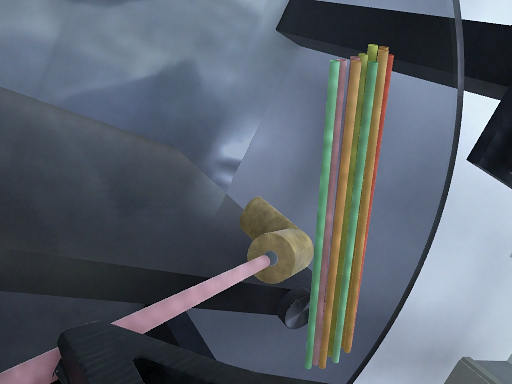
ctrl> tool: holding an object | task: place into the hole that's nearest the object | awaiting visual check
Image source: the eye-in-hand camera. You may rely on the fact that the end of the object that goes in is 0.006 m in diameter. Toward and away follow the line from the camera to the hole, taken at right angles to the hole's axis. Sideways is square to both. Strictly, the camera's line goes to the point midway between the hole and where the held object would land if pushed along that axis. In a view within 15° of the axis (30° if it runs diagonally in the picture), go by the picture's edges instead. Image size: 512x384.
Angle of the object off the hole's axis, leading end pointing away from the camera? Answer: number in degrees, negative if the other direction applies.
-1

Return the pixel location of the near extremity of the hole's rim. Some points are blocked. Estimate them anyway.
(276, 255)

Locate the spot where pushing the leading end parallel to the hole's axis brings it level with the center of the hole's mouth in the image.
(264, 261)

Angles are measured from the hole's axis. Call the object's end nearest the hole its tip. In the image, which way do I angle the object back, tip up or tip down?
Tip down

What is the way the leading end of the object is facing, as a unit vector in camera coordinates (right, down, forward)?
[0.35, -0.02, 0.94]

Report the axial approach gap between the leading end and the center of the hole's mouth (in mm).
0.6 mm

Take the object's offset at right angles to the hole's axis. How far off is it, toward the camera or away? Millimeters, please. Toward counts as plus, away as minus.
-3.2 mm

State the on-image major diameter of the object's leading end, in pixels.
12 px

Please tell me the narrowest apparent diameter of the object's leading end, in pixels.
11 px

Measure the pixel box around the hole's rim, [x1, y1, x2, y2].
[263, 251, 277, 265]

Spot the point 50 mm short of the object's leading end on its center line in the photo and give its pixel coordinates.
(219, 283)

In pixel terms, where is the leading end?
(264, 261)

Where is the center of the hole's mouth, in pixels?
(270, 258)

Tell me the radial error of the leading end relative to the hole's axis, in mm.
3.2 mm
